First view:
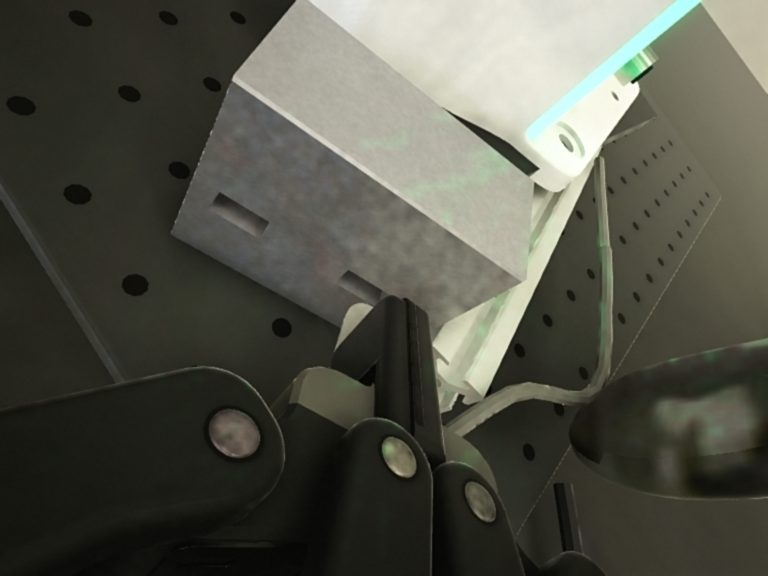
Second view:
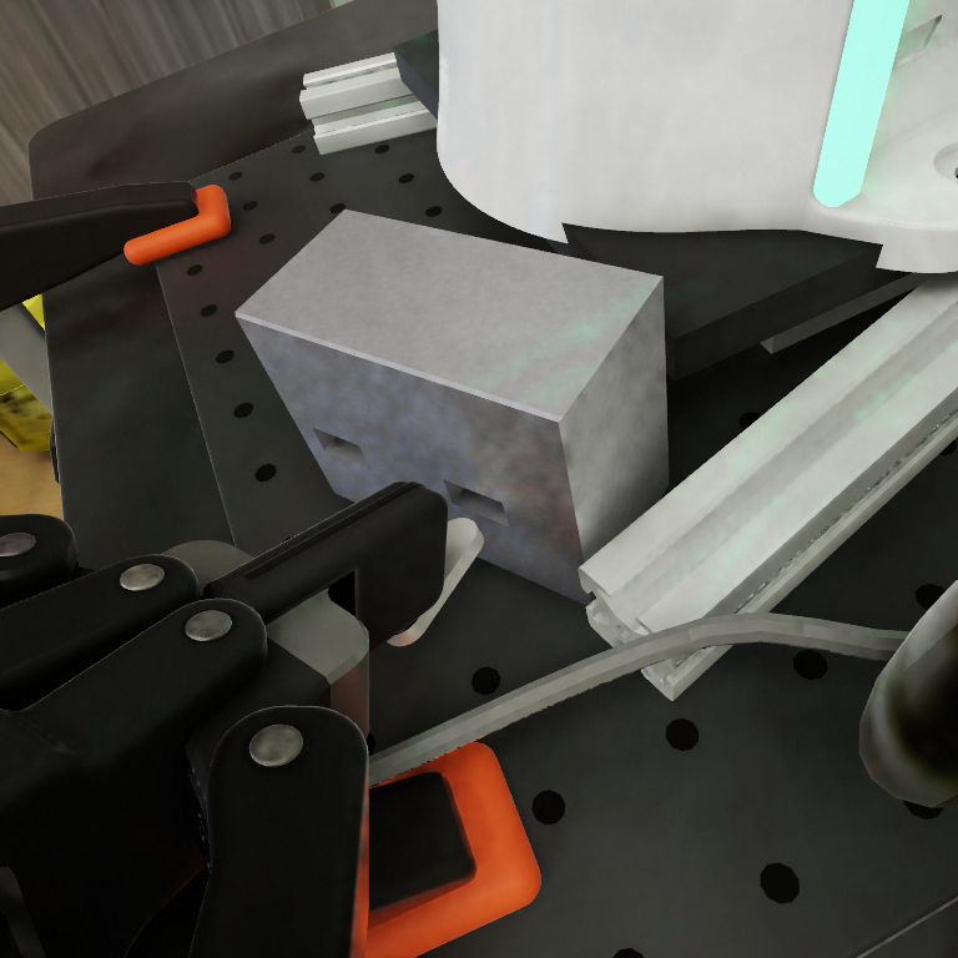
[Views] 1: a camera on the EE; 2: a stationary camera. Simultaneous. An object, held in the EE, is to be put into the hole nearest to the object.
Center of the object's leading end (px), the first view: (366, 307)
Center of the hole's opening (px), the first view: (363, 289)
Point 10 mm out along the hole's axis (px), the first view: (351, 323)
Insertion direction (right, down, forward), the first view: [0.24, -0.78, 0.58]
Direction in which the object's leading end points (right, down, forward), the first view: [0.19, -0.78, 0.60]
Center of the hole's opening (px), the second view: (476, 503)
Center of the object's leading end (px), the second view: (470, 524)
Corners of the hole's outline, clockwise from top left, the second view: (443, 479), (502, 502), (509, 527), (452, 503)
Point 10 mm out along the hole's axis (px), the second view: (445, 544)
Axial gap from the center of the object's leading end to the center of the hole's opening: 4.7 mm
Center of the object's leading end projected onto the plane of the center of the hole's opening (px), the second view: (484, 504)
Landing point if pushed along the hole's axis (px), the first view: (371, 292)

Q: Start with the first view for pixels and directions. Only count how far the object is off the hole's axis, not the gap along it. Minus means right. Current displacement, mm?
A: -2.1 mm

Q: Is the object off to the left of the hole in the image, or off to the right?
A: It's off to the right.

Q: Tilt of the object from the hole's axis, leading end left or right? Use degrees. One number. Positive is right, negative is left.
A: -2

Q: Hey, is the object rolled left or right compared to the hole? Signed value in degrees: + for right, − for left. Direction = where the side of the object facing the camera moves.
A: -15
